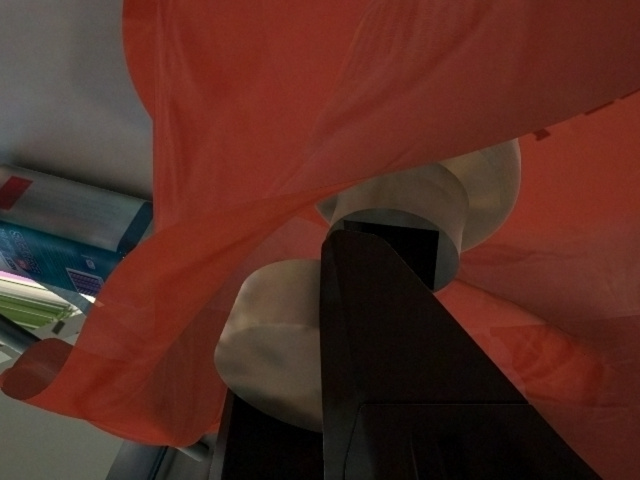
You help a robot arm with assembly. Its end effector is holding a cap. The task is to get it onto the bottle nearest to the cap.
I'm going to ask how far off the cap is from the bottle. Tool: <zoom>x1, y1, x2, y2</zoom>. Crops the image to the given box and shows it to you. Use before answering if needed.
<zoom>200, 100, 520, 420</zoom>
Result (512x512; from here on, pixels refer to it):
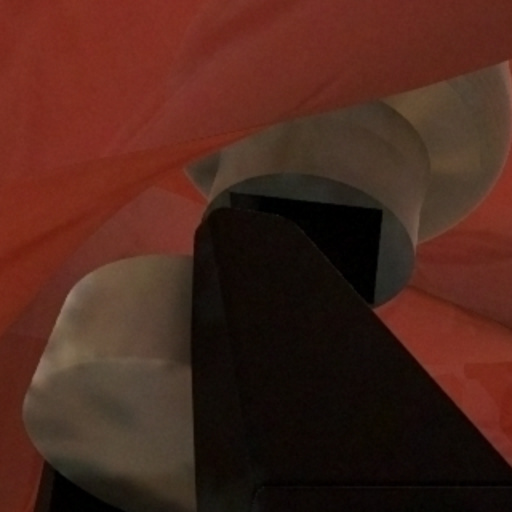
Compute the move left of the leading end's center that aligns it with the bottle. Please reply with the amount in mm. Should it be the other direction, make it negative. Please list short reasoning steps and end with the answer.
Leading end at x=211, y=359, bottle at x=304, y=251
Gap along the axis ≈ 23.4 mm
Pushed straight on, it lands at x=249, y=223
Its miss has a component of 60.0 px left
Scale that way ≈ 6.99 px/mm
Offset = 60.0 / 6.99 = 8.6 mm
=> -8.6
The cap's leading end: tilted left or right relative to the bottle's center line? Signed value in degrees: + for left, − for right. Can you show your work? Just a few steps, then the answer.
Leading end at x=211, y=359
10 mm back along its center line: x=193, y=428
If it were straight, that would be at x=191, y=429
The difference has a component of 1.1 px right
At about 8.45 px/mm, that's 1.1 / 8.45 = 0.1 mm
Its back end leans asin(0.1 / 10) = 1° that way, so its leading end points left
=> 1
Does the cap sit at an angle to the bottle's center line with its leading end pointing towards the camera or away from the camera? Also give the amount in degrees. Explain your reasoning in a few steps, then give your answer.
If it were straight, the cap would be seen about 58° from end-on
It's seen about 57° from end-on
Its back end leans 58 - 57 = 1° towards the camera, so its leading end points away from the camera
=> Away, 1 degree
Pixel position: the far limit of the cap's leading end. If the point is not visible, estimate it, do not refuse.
x=197, y=434
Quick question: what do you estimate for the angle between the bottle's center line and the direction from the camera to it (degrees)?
50 degrees
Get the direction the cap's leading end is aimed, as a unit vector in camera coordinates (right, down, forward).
[0.23, -0.72, 0.66]
